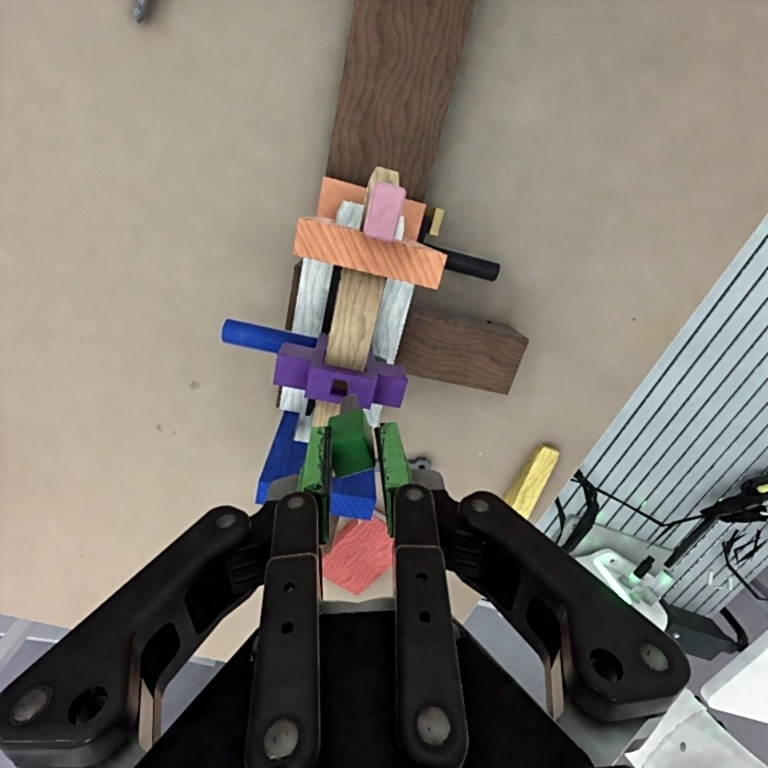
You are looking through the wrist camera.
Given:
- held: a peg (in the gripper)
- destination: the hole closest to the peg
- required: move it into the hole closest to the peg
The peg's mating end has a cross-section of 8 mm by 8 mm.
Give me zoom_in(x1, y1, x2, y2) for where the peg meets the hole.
zoom_in(310, 330, 410, 430)
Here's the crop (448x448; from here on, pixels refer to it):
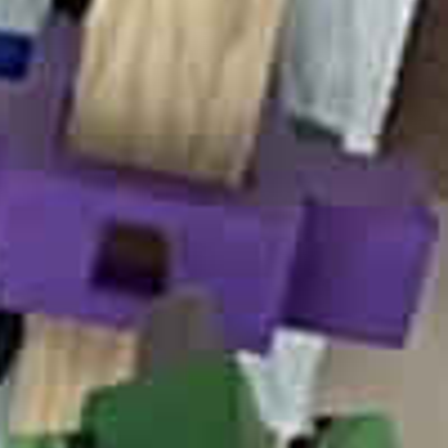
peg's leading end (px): (184, 312)
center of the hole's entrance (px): (137, 263)
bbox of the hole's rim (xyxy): [90, 220, 183, 306]
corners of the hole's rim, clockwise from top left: (105, 220), (183, 235), (168, 306), (90, 291)
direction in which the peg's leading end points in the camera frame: [-0.07, -0.38, 0.92]
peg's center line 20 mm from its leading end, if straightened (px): (182, 398)
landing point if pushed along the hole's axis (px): (186, 251)
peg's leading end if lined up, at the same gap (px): (131, 325)
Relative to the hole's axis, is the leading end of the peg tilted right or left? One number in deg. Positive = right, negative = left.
-0.2
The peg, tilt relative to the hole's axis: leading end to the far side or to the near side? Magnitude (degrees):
0.5 deg to the far side
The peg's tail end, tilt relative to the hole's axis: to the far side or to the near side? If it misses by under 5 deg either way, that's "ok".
ok
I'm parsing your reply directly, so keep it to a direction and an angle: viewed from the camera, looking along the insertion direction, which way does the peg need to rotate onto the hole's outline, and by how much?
clockwise 30.3°
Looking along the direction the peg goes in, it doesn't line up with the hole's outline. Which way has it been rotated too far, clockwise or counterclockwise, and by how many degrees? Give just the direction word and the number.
counterclockwise 30.3
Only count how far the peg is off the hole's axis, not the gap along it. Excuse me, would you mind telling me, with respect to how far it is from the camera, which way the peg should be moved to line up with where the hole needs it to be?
Farther from the camera
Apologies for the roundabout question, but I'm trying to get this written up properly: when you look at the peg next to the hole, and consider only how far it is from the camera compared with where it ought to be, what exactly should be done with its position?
Move it farther from the camera
